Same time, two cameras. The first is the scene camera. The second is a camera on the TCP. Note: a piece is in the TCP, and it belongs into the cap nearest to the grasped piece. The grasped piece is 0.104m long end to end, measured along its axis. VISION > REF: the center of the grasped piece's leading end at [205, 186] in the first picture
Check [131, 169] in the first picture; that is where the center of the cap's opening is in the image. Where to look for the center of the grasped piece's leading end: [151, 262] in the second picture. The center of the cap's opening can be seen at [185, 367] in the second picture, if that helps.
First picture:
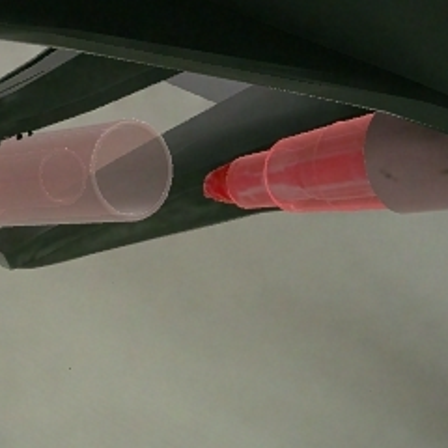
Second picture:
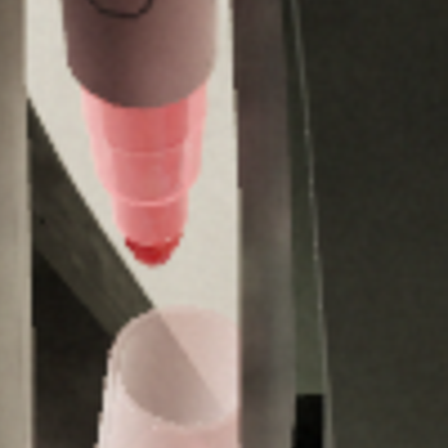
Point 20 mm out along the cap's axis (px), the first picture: [246, 159]
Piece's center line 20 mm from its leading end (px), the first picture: [344, 164]
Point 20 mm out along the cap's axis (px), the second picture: [209, 225]
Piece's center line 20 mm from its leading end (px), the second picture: [143, 108]
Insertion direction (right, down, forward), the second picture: [-0.11, 0.57, 0.82]
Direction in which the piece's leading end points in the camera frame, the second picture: [0.00, 0.58, 0.82]
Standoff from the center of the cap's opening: 4.9 mm
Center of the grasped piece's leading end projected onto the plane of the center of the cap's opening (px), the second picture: [146, 295]
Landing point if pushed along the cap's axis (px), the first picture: [179, 188]
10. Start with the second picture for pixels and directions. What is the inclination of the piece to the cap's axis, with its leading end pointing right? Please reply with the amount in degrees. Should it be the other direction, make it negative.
6
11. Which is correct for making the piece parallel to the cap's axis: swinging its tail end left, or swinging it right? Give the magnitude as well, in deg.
6° right
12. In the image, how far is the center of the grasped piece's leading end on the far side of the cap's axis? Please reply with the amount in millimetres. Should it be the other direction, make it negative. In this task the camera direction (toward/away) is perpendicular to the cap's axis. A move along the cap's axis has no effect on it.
6.5
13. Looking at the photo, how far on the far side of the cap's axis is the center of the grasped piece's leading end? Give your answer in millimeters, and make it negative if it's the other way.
6.5
